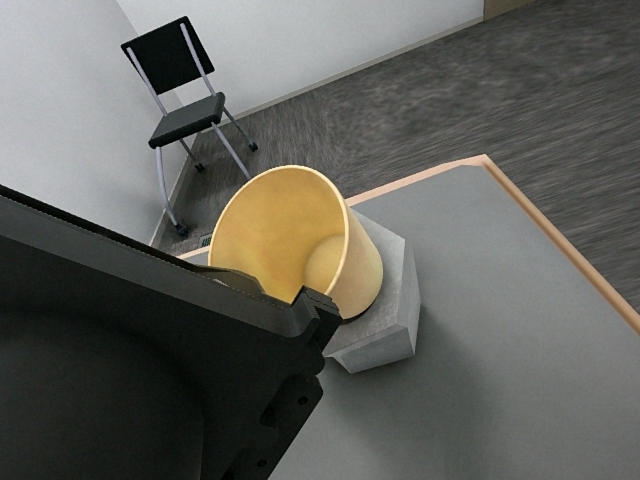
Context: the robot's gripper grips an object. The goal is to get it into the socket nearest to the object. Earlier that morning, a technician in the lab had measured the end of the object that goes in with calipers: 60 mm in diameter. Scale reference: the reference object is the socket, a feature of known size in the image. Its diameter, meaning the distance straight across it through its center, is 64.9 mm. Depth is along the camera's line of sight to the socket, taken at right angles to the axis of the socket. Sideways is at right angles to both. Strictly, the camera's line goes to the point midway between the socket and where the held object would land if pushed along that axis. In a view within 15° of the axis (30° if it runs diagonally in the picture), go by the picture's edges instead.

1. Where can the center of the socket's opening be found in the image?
(333, 275)
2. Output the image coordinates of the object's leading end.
(341, 274)
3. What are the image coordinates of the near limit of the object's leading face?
(379, 292)
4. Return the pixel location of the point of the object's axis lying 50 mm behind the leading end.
(300, 256)
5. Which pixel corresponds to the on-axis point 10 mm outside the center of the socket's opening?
(327, 272)
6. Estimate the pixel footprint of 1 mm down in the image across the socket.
1.5
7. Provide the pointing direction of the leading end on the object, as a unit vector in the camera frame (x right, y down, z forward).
[0.47, 0.28, 0.84]
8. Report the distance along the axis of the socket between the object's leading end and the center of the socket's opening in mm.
1.6 mm
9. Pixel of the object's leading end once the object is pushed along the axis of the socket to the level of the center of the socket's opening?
(342, 274)
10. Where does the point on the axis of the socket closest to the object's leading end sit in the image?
(332, 275)
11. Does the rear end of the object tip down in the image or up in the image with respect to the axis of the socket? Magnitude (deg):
Down, 1°
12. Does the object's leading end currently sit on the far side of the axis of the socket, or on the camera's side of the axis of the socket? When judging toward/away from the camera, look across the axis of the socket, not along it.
Camera's side
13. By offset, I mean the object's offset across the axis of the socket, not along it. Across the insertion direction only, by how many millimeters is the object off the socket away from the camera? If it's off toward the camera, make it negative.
-5.1 mm
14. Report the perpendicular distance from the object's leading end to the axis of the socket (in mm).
5.9 mm
